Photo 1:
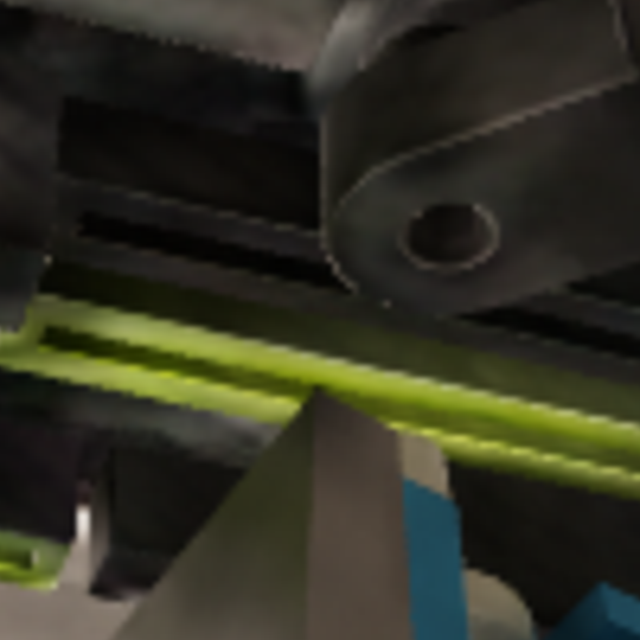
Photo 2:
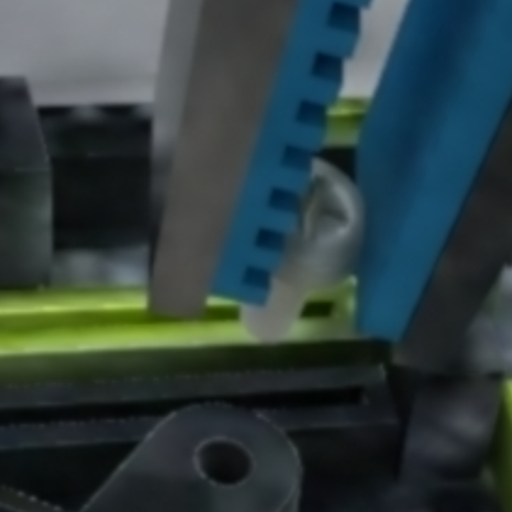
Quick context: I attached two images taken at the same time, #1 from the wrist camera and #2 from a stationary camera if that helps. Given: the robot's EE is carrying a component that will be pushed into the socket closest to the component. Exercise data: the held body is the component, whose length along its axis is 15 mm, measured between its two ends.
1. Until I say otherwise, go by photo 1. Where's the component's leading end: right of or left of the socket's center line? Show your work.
Leading end at (399, 462), socket at (449, 237)
Gap along the axis ≈ 12.7 mm
Pushed straight in, it lands at (384, 249)
Its miss has a component of 66.1 px left
Scale that way ≈ 21.06 px/mm
Offset = 66.1 / 21.06 = 3.1 mm
Final answer: left
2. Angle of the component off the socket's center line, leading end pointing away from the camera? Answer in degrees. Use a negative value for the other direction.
17
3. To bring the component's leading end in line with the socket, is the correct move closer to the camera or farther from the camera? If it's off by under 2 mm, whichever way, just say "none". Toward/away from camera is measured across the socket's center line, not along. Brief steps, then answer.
Photo 1: leading end at (399, 462), socket at (449, 237)
Photo 2: leading end at (265, 320), socket at (224, 461)
Let g be the gap along the axis, d the offset away from photo 1's camera, and s the offset to the right in photo 1
s ≈ -3.1 mm
In photo 1 it looks 9.5 mm out along the axis: 0.73 g + 0.68 d + 0.01 s = 9.5
In photo 2 it looks 2.0 mm across the axis (right is positive): -0.67 d - 0.74 s = 2.0
Solving: g = 12.6 mm, d = 0.4 mm
Final answer: none
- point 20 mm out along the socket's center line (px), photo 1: (482, 591)
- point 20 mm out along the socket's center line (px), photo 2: (242, 263)
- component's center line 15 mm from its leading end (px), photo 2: (311, 209)
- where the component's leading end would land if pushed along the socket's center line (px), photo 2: (253, 441)
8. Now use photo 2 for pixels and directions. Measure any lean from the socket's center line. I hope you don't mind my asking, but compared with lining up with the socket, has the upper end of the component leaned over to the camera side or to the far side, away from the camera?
Camera side
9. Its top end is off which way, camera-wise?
Toward the camera.
